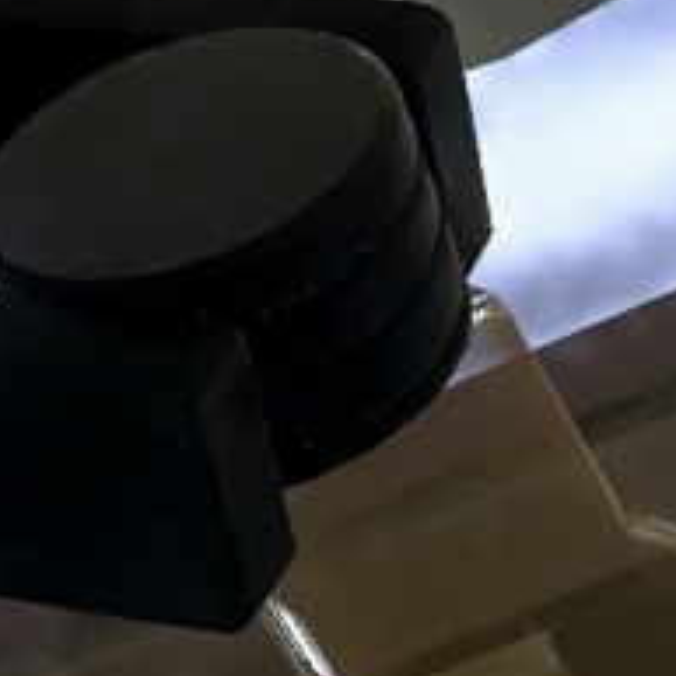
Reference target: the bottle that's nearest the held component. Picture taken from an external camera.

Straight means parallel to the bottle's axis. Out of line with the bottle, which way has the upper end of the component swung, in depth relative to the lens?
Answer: Toward the lens
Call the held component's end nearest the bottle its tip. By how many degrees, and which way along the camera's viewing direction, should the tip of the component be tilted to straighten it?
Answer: 8° toward the camera
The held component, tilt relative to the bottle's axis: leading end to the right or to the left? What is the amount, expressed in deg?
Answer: Left, 8 deg
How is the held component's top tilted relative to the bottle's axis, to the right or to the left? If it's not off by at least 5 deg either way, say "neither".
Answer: Right
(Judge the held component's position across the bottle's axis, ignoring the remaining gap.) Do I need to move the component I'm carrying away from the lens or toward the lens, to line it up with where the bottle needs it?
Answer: I need to move it toward the lens.
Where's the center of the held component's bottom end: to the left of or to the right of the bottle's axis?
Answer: Left
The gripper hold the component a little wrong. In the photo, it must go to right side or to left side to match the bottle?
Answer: Right side
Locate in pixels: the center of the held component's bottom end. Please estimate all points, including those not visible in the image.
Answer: (263, 367)
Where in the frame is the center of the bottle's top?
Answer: (345, 400)
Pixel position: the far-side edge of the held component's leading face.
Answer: (207, 263)
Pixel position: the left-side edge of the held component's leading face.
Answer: (59, 457)
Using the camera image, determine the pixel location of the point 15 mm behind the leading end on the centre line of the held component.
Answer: (193, 188)
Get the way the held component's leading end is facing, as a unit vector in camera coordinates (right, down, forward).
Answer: [0.27, 0.80, 0.54]
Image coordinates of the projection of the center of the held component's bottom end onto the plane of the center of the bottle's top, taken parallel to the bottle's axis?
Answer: (295, 419)
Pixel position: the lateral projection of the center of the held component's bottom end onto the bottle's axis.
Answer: (313, 347)
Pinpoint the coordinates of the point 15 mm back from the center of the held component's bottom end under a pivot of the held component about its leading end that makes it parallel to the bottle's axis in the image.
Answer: (156, 191)
